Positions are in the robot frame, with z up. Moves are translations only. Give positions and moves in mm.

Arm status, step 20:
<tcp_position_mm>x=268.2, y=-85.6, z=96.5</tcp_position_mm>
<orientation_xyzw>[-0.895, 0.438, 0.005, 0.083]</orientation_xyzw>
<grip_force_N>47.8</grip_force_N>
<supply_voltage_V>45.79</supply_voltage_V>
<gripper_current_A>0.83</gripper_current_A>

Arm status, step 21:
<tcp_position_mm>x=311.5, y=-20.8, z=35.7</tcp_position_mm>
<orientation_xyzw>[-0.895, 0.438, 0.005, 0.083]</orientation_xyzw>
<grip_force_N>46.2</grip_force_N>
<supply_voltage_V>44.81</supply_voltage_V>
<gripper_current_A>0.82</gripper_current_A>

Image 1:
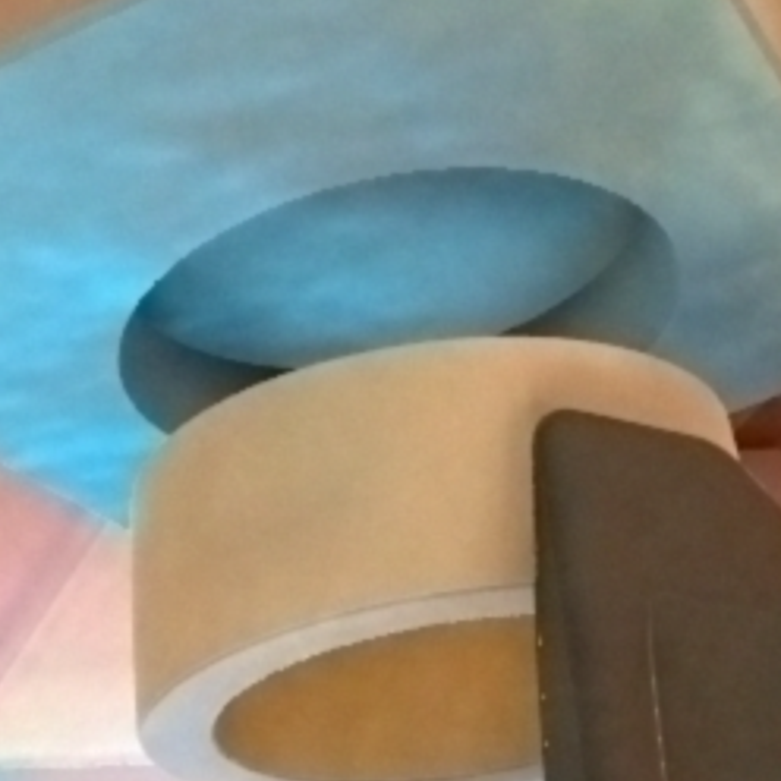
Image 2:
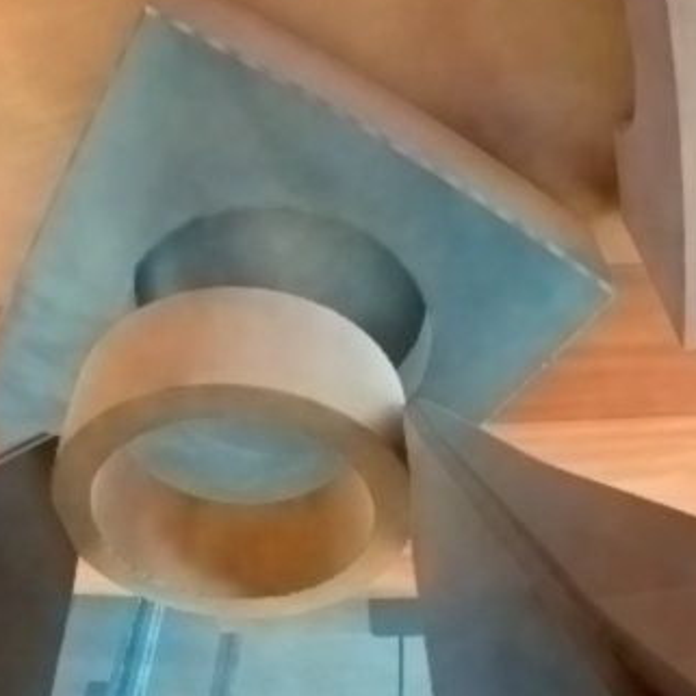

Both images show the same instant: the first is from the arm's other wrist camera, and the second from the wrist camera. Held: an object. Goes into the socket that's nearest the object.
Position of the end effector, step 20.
x=268.2, y=-85.6, z=96.5
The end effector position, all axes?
x=311.5, y=-20.8, z=35.7
